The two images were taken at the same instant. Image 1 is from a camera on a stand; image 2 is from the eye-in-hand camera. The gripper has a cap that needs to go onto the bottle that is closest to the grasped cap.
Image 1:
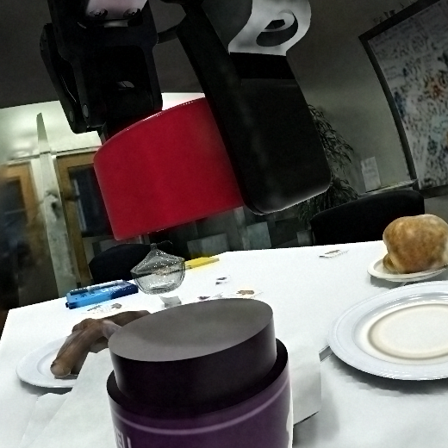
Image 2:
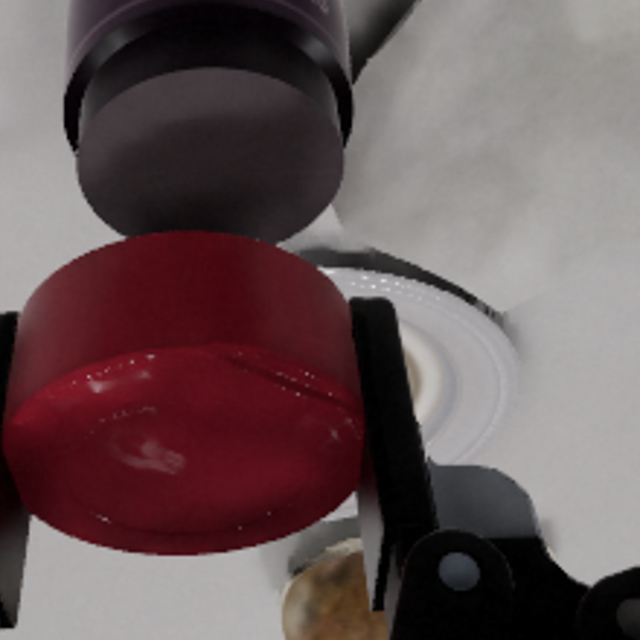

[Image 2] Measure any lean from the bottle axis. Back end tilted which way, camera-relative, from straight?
Toward the camera.
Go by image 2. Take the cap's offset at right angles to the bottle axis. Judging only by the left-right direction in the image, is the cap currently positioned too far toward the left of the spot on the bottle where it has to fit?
Yes
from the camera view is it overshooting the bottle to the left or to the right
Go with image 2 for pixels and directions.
to the left
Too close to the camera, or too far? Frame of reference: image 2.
Too far.
